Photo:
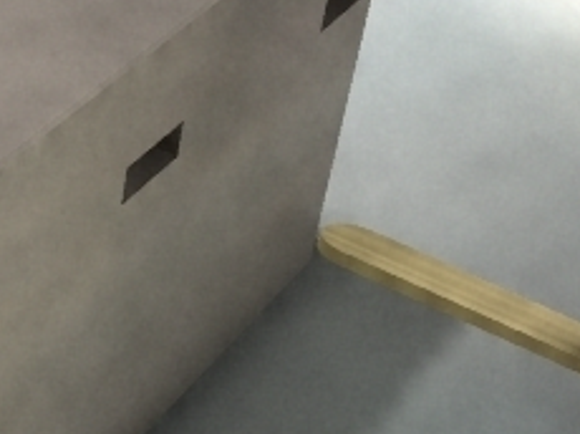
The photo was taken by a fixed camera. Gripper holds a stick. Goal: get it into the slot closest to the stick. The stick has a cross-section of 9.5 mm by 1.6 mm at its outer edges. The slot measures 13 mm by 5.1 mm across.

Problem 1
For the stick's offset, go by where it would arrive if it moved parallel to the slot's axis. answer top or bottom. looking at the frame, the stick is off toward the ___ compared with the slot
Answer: top
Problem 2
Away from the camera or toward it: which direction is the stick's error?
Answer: Away from the camera.
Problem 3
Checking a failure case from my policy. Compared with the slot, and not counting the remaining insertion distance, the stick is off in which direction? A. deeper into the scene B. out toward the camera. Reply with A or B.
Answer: A
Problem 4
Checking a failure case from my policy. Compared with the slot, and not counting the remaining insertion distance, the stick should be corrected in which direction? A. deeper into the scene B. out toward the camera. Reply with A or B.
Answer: B
